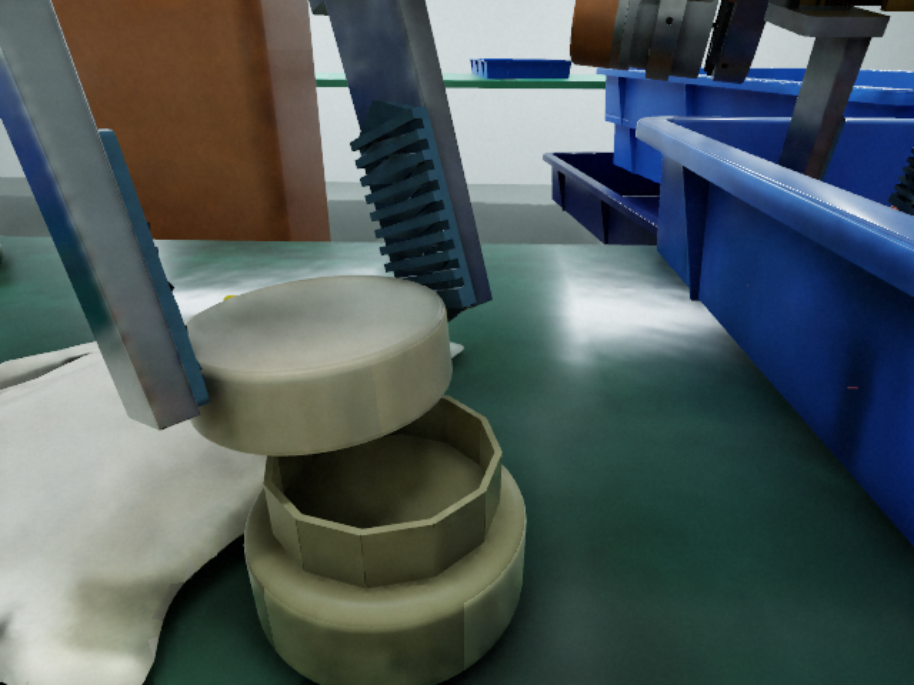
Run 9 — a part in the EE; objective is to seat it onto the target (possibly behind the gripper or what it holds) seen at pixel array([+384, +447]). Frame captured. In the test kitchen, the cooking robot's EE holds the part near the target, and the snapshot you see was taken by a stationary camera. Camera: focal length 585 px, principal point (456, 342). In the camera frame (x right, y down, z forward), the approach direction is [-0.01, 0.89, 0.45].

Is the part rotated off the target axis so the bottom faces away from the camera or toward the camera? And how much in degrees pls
Toward, 3.1 deg

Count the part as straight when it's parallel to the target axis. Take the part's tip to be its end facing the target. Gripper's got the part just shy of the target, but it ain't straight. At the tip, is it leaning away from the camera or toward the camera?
Toward

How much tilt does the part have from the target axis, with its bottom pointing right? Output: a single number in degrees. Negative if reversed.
3.5

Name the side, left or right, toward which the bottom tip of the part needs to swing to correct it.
left

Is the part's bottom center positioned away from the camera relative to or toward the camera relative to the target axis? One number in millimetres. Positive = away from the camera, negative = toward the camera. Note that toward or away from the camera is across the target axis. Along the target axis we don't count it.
12.2

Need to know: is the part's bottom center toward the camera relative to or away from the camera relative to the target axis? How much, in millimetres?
Away, 12.2 mm
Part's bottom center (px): (325, 384)
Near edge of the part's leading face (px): (325, 456)
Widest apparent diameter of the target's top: 237 px
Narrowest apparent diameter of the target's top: 143 px
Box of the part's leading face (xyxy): [189, 333, 452, 459]
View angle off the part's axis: 63.5 deg
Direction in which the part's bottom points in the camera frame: [0.06, 0.91, 0.41]
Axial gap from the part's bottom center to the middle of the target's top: 8.7 mm
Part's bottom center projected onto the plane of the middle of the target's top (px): (329, 419)
